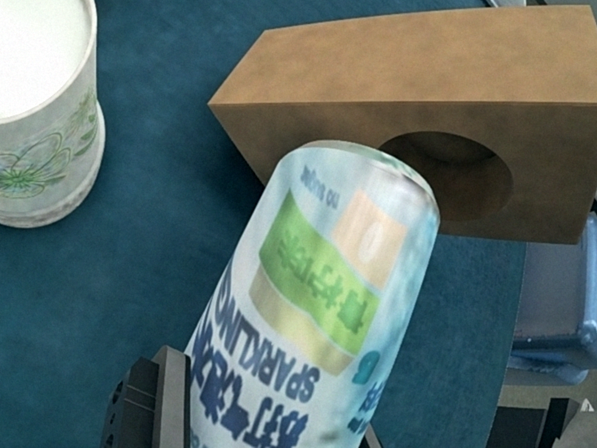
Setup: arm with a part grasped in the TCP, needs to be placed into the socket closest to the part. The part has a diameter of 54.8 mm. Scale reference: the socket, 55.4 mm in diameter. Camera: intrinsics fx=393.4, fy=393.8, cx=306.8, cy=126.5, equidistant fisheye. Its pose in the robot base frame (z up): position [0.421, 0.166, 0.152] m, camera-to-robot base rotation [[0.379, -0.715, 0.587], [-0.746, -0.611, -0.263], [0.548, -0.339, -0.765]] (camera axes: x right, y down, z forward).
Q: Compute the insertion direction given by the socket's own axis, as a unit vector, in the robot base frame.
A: [1.00, 0.00, 0.00]

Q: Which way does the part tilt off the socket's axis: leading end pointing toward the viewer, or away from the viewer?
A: toward

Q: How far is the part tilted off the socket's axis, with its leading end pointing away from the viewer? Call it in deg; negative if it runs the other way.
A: -7

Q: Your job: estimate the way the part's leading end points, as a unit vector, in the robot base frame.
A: [0.99, 0.07, 0.11]

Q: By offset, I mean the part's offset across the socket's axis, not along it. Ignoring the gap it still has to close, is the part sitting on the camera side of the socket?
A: Yes

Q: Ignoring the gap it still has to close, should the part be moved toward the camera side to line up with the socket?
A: No

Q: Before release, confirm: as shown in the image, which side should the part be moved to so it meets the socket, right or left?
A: Right

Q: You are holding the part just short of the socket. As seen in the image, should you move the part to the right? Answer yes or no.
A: Yes

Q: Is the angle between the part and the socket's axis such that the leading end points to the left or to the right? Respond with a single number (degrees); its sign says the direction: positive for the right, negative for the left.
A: 1

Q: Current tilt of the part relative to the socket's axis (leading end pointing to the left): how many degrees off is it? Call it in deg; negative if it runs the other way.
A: -1

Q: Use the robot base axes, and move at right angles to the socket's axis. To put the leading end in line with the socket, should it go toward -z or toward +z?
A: +z

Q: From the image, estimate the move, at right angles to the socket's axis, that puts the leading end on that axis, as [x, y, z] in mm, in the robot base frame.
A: [0.0, -29.2, 5.6]

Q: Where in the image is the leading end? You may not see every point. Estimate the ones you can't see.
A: [363, 182]

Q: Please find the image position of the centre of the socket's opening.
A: [441, 182]

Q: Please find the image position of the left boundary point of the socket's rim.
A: [371, 162]

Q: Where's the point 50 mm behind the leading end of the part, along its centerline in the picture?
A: [303, 328]

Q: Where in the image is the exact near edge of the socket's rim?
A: [460, 135]

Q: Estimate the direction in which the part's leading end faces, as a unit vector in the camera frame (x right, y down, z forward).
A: [0.39, -0.79, 0.48]

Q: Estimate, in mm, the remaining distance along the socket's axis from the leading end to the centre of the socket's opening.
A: 19 mm

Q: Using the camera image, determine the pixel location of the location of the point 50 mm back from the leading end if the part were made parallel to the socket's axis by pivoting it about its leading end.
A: [304, 326]

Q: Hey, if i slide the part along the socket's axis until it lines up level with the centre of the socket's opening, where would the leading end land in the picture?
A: [378, 140]
